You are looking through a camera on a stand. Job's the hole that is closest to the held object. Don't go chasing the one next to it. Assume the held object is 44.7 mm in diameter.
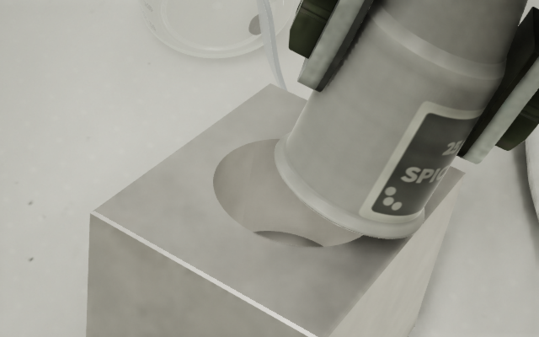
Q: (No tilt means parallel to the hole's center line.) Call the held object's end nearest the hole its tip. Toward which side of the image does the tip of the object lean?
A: Left
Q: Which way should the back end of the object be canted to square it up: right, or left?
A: It should be canted left.
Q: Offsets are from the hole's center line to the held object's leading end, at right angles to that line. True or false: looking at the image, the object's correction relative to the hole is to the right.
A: False
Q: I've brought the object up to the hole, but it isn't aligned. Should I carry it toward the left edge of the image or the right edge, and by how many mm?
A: The left edge, 13.0 mm
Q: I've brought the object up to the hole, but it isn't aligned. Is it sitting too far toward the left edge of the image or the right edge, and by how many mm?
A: The right edge, 13.0 mm
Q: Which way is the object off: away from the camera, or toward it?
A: toward
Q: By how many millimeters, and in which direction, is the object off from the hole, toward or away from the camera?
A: 4.5 mm toward the camera
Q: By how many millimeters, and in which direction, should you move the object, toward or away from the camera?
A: 4.5 mm away from the camera
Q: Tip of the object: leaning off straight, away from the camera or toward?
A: Toward
